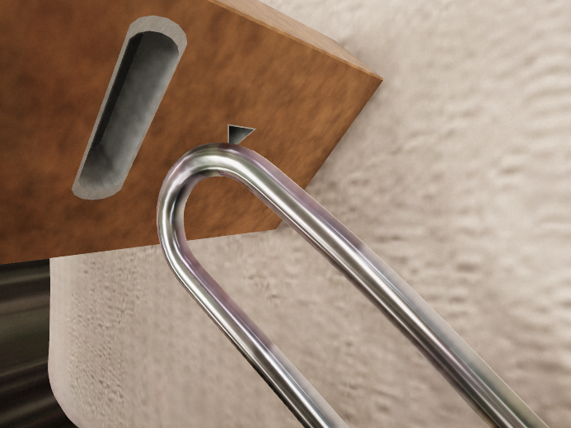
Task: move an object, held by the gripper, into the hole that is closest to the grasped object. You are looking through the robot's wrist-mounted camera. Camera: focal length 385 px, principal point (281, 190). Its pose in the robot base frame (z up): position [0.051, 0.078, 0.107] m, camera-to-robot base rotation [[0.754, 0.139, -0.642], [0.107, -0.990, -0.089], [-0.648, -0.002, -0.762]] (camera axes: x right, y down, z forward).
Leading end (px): (168, 173)
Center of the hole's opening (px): (126, 120)
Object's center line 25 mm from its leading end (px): (262, 274)
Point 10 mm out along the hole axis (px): (147, 154)
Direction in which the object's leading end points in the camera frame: [-0.69, -0.67, 0.26]
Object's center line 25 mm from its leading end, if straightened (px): (238, 282)
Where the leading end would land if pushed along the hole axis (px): (141, 130)
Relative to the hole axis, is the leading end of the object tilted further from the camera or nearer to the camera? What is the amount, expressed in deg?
12° nearer
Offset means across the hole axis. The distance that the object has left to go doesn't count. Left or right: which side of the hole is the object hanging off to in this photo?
right
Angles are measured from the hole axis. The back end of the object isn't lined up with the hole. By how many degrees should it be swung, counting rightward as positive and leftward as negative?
-9°
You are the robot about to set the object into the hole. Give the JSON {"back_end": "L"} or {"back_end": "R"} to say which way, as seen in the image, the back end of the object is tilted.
{"back_end": "R"}
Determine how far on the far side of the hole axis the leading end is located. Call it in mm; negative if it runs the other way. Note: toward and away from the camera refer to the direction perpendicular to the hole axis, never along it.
4.0
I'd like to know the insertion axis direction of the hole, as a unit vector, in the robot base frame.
[-0.82, 0.57, 0.00]
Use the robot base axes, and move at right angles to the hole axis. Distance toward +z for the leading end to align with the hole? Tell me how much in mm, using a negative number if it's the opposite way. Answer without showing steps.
3.7
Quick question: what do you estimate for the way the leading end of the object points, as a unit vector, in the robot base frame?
[-0.78, 0.57, 0.25]
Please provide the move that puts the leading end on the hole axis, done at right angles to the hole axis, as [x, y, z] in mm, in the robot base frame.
[1.1, 1.5, 3.7]
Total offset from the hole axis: 4.2 mm
